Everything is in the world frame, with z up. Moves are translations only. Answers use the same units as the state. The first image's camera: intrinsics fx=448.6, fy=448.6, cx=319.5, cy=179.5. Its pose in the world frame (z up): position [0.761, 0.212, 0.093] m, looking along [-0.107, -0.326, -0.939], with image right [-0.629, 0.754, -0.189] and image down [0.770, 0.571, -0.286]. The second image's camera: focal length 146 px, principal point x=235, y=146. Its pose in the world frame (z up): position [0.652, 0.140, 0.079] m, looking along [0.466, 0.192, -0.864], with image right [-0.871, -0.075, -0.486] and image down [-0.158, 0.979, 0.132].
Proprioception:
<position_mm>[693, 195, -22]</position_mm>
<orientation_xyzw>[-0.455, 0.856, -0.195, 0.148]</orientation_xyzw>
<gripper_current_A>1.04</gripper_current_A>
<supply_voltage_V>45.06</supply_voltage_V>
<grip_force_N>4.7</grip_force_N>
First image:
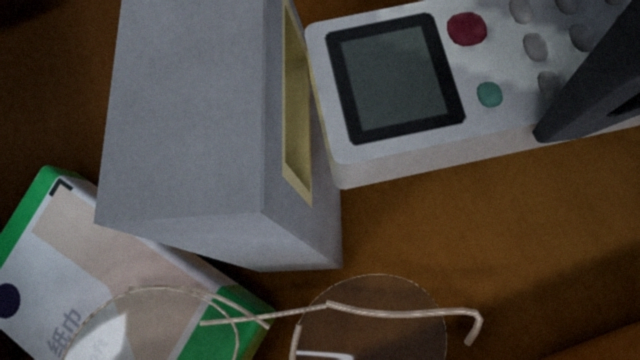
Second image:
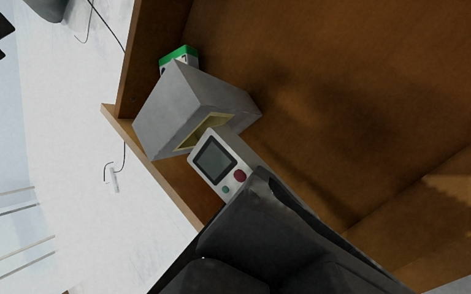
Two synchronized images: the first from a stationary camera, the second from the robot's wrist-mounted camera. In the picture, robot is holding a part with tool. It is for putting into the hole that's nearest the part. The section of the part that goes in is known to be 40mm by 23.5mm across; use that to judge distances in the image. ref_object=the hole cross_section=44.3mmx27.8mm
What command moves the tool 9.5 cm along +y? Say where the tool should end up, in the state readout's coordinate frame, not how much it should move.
[693, 290, -22]

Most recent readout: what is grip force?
4.7 N
